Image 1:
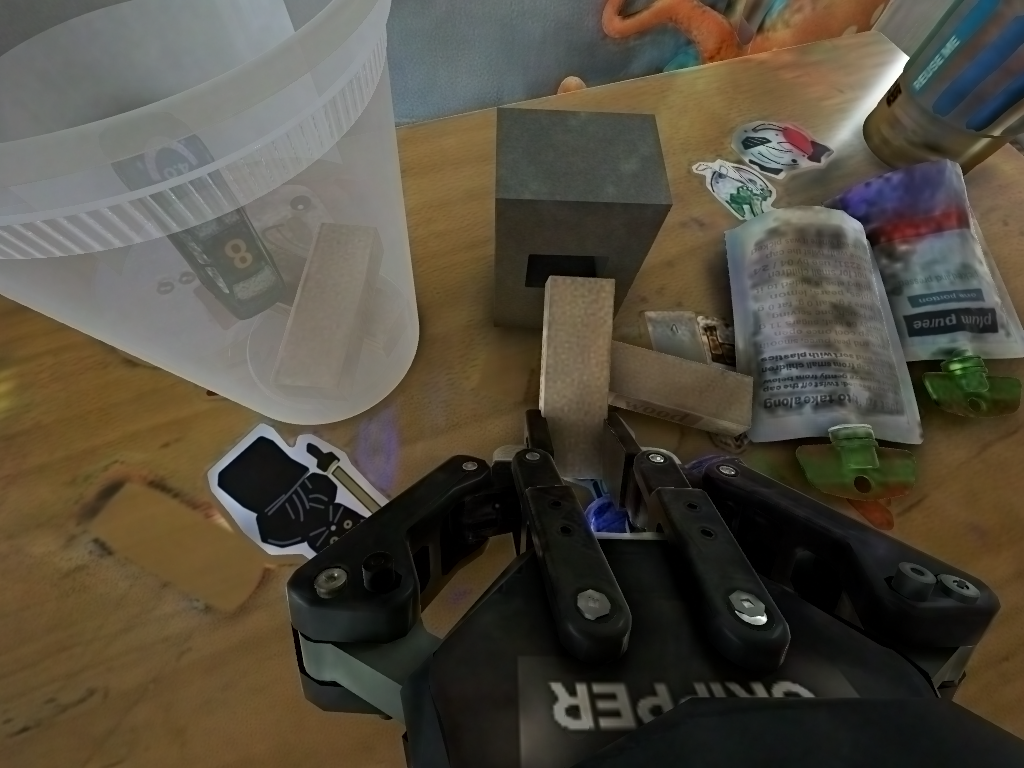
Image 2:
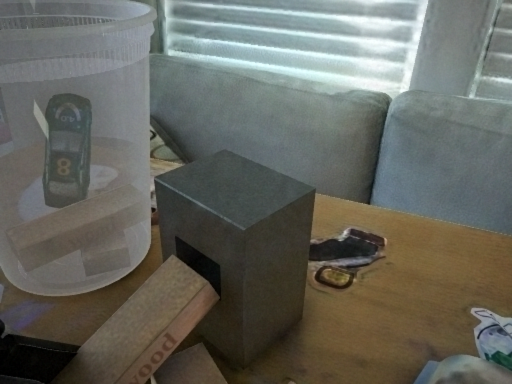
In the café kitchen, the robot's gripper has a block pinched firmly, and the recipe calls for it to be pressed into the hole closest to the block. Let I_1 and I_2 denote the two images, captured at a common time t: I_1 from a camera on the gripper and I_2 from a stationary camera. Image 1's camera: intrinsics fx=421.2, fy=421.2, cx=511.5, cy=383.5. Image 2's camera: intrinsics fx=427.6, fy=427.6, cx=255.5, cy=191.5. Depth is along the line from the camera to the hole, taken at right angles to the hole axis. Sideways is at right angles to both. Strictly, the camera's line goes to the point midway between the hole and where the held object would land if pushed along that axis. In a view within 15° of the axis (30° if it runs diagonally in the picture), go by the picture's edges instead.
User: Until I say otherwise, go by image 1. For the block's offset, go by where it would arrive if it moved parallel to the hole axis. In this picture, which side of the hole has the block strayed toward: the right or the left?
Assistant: It has strayed toward the right.

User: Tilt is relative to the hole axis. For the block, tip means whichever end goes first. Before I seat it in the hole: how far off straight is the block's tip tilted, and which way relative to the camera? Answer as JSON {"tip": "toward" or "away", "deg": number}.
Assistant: {"tip": "toward", "deg": 24.5}

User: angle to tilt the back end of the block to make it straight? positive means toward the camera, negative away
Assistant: +24.5°

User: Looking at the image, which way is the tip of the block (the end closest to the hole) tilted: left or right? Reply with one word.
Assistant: right

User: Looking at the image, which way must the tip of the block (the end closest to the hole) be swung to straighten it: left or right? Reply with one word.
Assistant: left

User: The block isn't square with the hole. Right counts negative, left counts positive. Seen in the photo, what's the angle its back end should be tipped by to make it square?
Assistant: -7.1°
